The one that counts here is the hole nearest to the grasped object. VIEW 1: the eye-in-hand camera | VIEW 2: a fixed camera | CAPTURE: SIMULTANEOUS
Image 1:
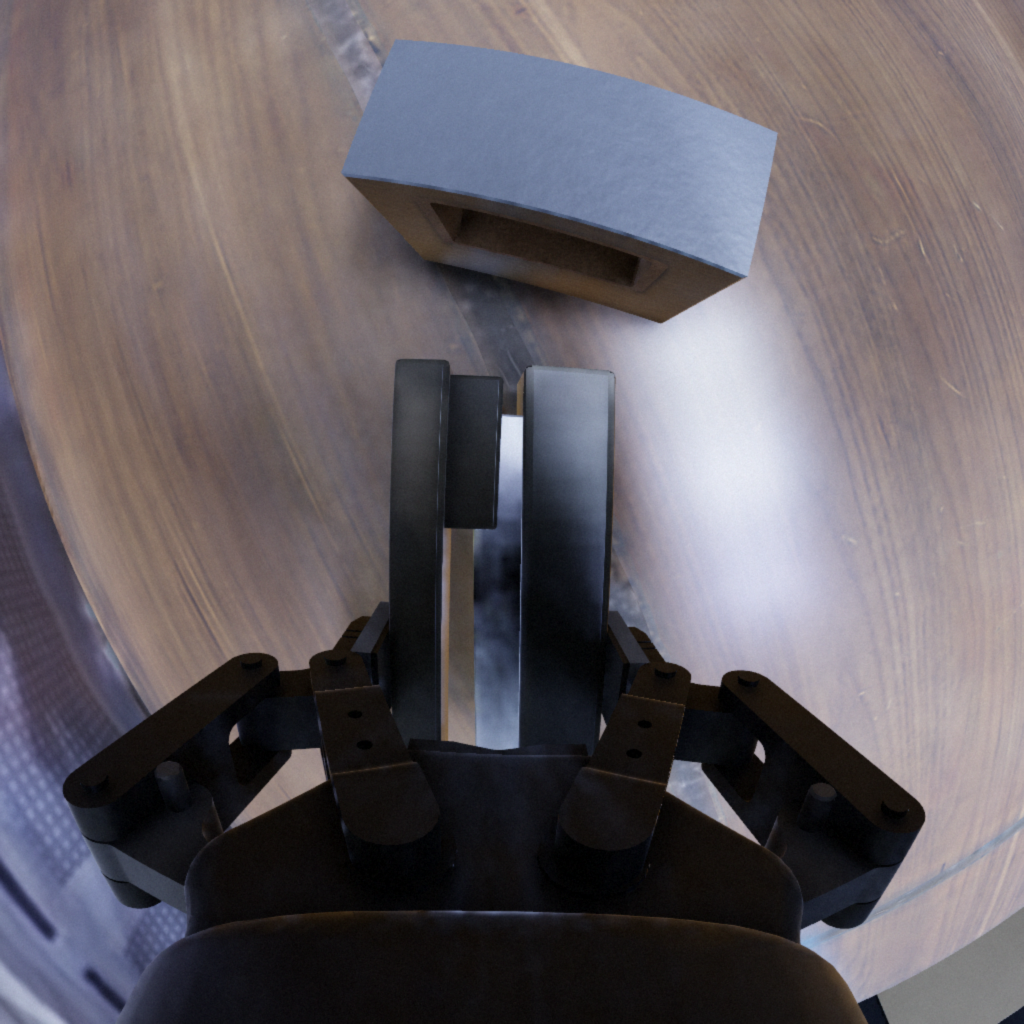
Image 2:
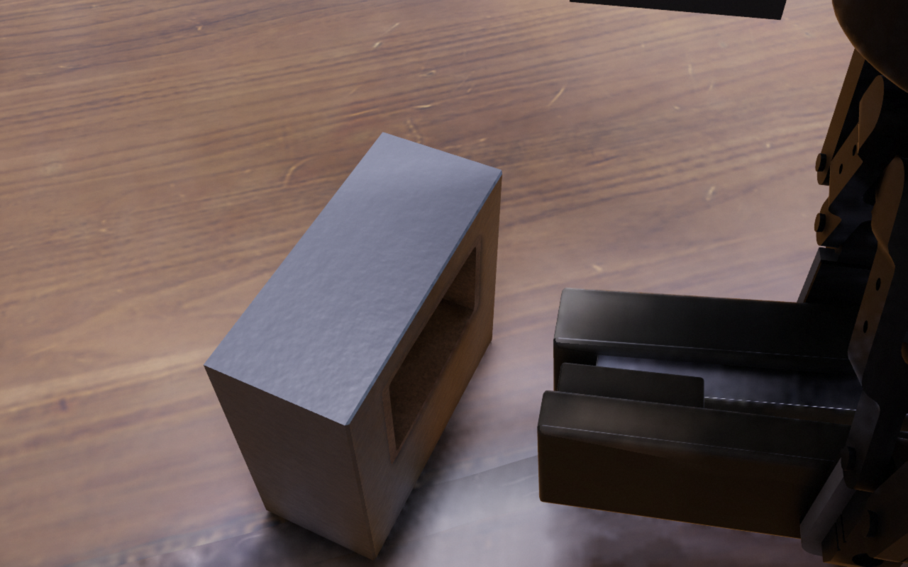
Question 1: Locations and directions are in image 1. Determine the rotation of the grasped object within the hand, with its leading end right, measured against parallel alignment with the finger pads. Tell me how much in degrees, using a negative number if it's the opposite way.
0

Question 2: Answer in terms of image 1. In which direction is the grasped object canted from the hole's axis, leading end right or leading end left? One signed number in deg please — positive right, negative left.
-13

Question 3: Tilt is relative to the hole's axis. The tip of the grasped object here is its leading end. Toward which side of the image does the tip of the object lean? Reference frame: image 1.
Left

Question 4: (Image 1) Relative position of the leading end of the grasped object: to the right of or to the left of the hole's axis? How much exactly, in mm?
0.1 mm left

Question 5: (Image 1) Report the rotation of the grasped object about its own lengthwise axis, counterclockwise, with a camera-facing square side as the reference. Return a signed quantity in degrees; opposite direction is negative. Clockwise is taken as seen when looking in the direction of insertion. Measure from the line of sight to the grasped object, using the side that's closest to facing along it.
-2

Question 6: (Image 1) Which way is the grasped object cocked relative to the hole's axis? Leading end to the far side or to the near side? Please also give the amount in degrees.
7° to the far side

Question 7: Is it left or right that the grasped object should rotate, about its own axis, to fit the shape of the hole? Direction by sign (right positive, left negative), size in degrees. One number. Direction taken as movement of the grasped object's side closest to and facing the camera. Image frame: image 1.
-5

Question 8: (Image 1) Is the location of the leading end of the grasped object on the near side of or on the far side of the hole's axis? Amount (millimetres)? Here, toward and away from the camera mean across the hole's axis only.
0.5 mm to the near side

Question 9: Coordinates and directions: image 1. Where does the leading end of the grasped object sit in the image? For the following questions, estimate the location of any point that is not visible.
[505, 371]

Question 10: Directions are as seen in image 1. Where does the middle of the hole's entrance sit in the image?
[541, 246]

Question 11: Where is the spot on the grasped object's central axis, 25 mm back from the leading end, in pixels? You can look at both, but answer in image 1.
[500, 466]

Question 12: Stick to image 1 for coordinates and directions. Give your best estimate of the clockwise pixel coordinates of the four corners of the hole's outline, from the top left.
[428, 201], [655, 260], [630, 289], [453, 241]

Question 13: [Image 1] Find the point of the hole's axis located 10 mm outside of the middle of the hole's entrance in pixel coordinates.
[531, 281]

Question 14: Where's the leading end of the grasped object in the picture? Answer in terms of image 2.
[550, 388]

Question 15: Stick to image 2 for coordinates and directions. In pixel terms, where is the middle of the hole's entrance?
[436, 345]

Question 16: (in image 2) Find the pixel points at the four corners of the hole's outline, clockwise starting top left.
[476, 238], [474, 313], [396, 452], [388, 385]

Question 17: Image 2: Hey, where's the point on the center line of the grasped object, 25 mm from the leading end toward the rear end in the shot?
[641, 399]

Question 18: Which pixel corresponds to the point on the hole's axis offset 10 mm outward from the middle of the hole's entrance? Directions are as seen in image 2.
[467, 357]

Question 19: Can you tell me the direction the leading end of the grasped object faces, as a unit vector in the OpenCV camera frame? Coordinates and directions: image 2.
[-0.97, -0.09, 0.21]

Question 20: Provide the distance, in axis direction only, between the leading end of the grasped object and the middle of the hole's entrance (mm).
35.5

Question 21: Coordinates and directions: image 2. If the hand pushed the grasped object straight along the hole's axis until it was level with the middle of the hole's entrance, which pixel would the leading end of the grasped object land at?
[436, 344]

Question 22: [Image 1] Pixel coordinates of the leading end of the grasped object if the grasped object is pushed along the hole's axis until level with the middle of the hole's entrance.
[541, 246]
